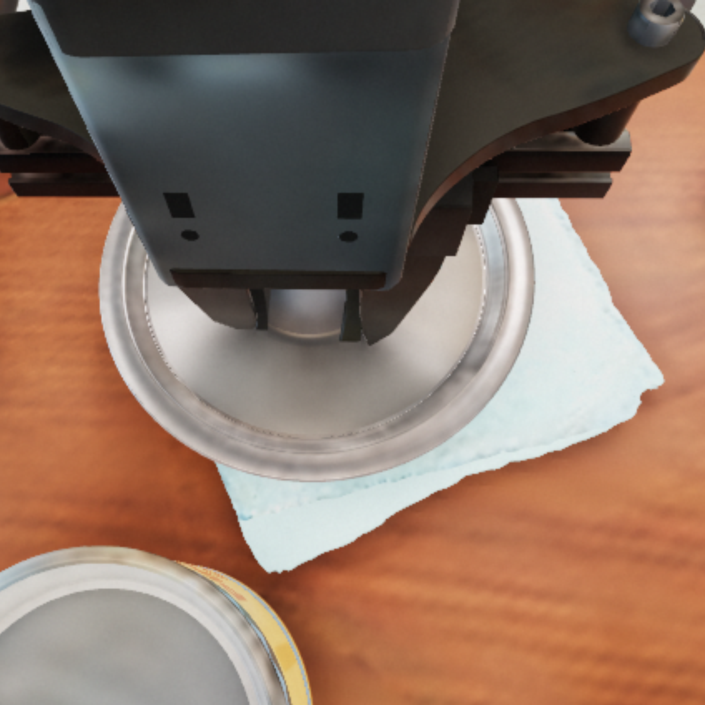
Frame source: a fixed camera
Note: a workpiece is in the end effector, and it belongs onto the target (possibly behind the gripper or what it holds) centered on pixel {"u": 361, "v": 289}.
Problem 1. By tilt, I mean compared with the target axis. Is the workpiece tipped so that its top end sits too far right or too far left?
right
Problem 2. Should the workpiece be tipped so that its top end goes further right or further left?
left
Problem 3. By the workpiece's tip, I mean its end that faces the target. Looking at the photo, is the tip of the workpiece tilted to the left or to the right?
To the left.
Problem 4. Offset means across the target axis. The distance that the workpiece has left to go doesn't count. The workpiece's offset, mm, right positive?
-11.8 mm
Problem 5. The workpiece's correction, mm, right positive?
11.8 mm
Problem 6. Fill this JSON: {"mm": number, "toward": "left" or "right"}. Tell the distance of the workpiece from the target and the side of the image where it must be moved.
{"mm": 11.8, "toward": "right"}
